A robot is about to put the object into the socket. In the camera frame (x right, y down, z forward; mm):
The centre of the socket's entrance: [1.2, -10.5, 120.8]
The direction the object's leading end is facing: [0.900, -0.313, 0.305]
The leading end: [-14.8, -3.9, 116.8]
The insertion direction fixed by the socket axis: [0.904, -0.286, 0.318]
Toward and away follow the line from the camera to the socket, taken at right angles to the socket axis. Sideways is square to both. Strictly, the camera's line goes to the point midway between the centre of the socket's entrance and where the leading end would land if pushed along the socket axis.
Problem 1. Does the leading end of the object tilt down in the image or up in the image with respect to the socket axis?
up
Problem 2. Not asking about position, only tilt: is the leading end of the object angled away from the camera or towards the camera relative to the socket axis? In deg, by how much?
1° towards
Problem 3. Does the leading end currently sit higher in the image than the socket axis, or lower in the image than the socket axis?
lower
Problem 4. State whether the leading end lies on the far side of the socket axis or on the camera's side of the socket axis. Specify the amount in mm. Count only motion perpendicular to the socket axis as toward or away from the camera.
1.6 mm to the far side
